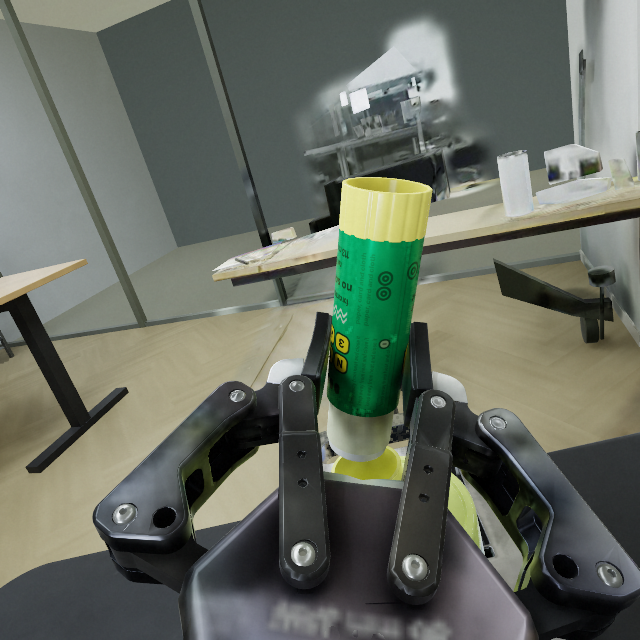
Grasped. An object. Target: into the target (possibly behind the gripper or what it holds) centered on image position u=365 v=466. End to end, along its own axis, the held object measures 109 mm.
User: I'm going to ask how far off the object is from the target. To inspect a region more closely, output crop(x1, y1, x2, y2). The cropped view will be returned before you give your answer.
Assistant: crop(140, 280, 500, 640)
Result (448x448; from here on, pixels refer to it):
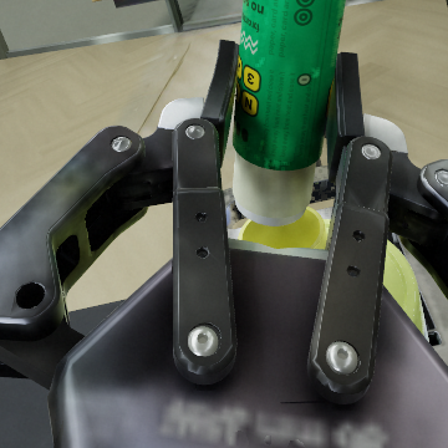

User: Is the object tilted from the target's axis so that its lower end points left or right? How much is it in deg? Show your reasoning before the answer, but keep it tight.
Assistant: Lower end at (270, 202)
50 mm back along its center line: (285, 75)
If it were straight, that would be at (234, 75)
The difference has a component of 48.4 px right
At about 3.18 px/mm, that's 48.4 / 3.18 = 15.2 mm
Its rear end leans asin(15.2 / 50) = 18° that way, so its lower end points left
Final answer: left, 18°

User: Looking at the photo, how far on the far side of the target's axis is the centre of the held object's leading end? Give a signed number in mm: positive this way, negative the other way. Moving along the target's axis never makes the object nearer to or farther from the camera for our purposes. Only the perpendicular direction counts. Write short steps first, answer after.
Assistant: Lower end at (270, 202), target at (280, 232)
Gap along the axis ≈ 10.1 mm
Pushed straight in, it lands at (276, 225)
Its miss has a component of 7.1 px to the far side
Scale that way ≈ 1.86 px/mm
Offset = 7.1 / 1.86 = 3.8 mm
Final answer: 3.8

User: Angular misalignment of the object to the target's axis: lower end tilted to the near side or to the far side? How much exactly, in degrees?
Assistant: far side, 6°

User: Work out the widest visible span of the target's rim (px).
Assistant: 79 px

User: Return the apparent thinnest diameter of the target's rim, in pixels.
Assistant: 52 px

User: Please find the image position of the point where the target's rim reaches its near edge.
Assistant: (288, 258)

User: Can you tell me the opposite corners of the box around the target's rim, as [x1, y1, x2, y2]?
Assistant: [242, 206, 320, 260]

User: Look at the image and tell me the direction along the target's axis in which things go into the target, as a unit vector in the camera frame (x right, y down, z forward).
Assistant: [0.26, 0.90, 0.36]

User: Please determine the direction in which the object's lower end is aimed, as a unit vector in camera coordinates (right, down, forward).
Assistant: [-0.06, 0.90, 0.43]

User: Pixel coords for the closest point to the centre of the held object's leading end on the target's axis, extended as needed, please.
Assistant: (274, 208)

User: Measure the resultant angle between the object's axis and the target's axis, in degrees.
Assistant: 19°
